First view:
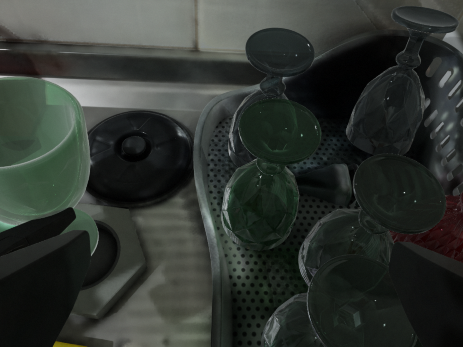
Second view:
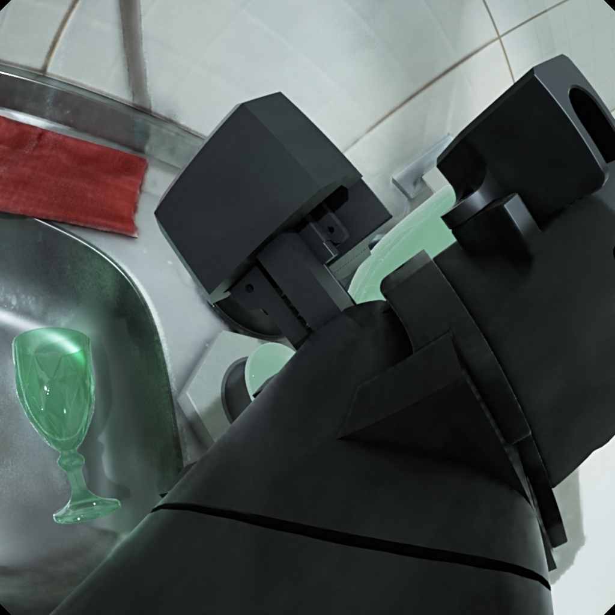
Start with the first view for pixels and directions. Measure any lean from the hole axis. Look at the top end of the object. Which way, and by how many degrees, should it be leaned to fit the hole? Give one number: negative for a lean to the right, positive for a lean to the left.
+5°
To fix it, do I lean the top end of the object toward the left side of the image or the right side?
Left side
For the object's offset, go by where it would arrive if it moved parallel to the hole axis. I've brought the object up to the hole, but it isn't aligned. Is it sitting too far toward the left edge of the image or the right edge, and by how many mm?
The left edge, 9.1 mm
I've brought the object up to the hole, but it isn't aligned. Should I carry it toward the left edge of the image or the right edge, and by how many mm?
The right edge, 9.1 mm
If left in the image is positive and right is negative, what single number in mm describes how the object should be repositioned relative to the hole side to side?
-9.1 mm
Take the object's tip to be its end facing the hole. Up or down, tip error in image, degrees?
Down 4°
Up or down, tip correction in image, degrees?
Up 4°
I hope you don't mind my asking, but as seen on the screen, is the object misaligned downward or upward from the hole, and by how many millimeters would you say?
Downward, 1.3 mm
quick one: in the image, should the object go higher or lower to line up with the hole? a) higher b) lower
a
